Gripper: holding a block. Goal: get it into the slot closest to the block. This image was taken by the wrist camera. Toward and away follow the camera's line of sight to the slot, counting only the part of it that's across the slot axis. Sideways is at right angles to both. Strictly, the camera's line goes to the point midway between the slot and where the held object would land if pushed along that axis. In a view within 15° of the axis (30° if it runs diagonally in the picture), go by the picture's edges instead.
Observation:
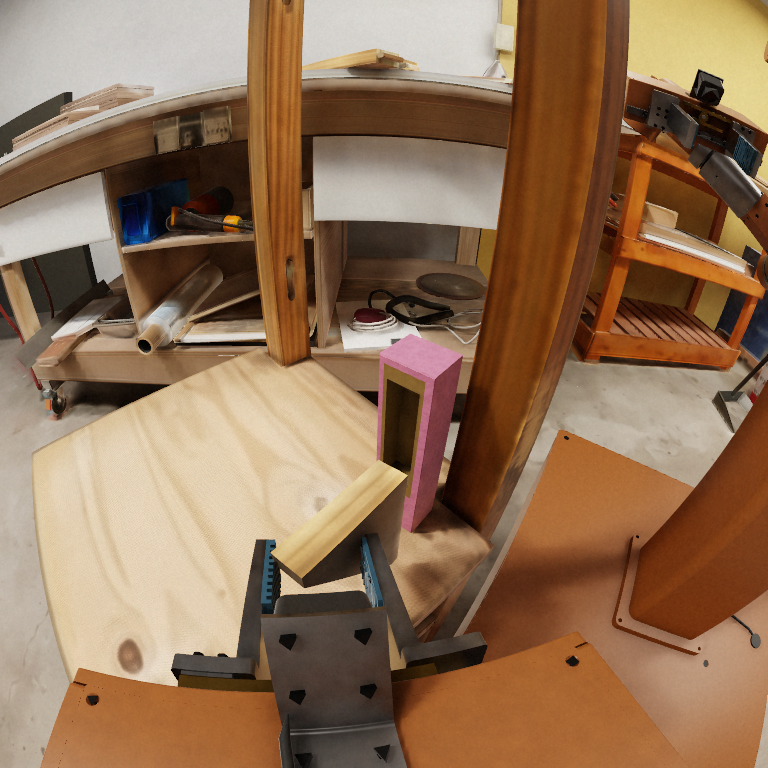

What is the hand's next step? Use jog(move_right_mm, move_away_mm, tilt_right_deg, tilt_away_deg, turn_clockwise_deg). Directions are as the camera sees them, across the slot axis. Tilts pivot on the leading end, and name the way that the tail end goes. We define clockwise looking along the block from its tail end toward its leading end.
jog(-28.5, -7.5, 0, 4, 2)
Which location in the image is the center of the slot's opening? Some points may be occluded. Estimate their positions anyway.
[398, 439]
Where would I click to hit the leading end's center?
[388, 514]
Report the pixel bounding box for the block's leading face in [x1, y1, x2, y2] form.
[374, 459, 407, 557]
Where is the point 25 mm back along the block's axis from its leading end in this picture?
[362, 542]
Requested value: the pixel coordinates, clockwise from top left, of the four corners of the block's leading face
[378, 459], [407, 475], [397, 557], [374, 543]
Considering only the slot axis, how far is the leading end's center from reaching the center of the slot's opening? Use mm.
38.3 mm
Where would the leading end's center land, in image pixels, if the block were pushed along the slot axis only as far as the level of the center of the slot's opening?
[425, 476]
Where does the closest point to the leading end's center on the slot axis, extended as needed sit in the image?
[358, 475]
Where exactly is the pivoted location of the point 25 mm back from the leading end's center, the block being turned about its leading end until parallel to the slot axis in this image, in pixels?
[360, 543]
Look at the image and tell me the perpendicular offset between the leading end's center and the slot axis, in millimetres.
29.5
